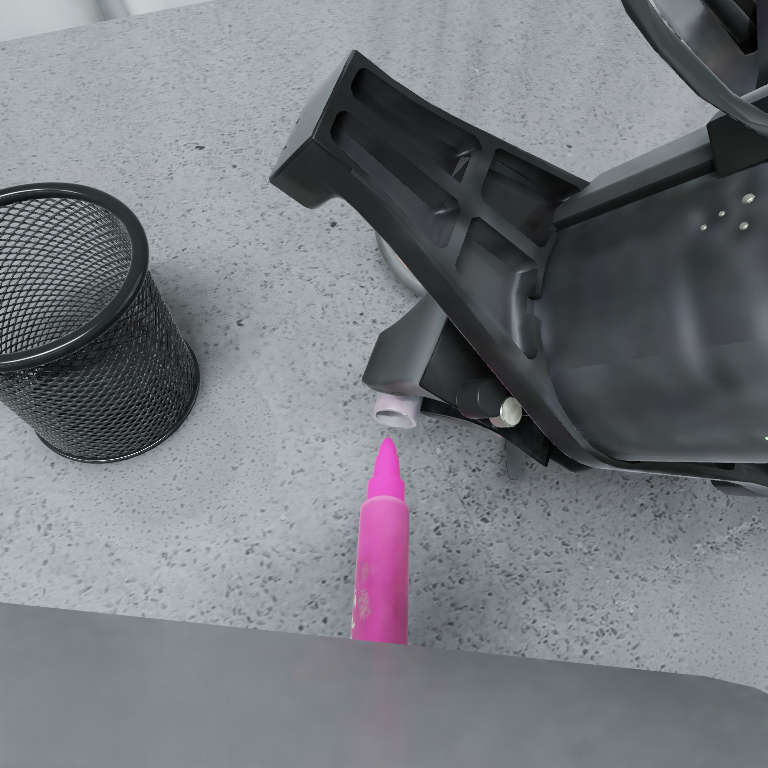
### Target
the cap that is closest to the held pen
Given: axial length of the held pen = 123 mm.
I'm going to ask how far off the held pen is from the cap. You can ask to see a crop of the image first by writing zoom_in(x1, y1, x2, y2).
zoom_in(320, 360, 450, 490)
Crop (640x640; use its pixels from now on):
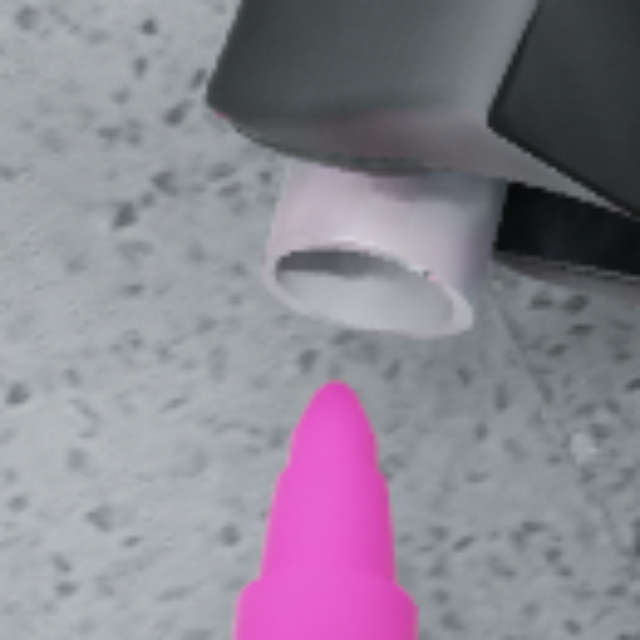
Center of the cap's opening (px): (363, 290)
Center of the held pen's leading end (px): (336, 384)
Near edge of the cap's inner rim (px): (373, 254)
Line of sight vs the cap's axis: 67 degrees
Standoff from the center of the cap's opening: 6.1 mm
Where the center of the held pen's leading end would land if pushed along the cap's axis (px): (356, 303)
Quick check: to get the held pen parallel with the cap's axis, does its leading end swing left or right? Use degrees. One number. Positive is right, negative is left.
10
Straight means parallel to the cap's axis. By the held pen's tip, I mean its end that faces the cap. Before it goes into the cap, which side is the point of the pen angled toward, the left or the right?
It's angled toward the left.
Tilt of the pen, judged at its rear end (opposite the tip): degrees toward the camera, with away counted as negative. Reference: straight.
13°
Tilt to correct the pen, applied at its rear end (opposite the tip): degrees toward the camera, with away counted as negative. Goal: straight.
-13°
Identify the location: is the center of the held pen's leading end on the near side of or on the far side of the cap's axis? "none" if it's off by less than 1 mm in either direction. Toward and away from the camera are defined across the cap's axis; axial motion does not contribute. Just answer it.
Far side
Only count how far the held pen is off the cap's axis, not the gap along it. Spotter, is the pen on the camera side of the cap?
No
